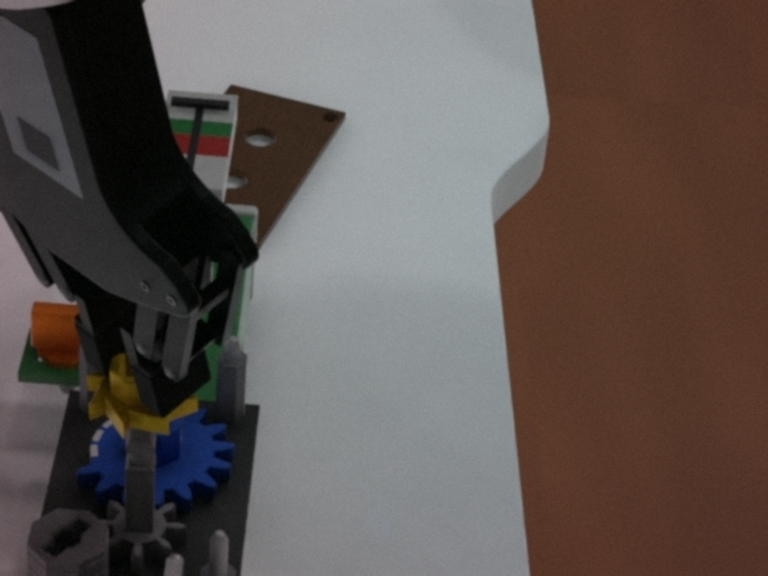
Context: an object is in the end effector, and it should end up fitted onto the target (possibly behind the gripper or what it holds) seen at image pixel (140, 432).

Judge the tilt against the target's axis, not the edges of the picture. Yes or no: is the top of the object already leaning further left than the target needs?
yes
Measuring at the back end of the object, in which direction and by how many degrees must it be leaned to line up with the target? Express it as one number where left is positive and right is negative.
-3°
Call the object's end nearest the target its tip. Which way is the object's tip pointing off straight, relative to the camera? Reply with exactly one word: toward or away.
away
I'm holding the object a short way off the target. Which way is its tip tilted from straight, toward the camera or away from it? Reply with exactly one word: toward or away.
away
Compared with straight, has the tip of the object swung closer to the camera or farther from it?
farther
